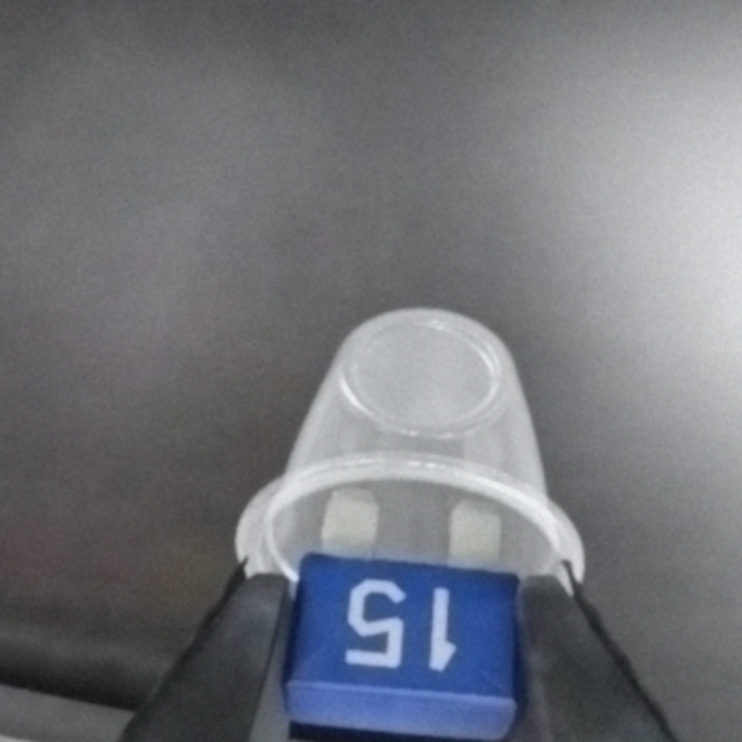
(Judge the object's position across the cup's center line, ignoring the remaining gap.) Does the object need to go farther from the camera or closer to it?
Farther from the camera, by 23 mm.
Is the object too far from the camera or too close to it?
Too close to the camera, by 23 mm.
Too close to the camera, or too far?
Too close.
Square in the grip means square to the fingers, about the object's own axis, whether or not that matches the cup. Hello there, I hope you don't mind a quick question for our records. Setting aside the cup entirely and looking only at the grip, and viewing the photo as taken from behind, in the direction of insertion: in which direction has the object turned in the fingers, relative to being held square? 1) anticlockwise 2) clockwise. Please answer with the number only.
2
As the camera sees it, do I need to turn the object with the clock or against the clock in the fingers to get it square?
against
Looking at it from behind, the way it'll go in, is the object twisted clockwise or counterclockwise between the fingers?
clockwise
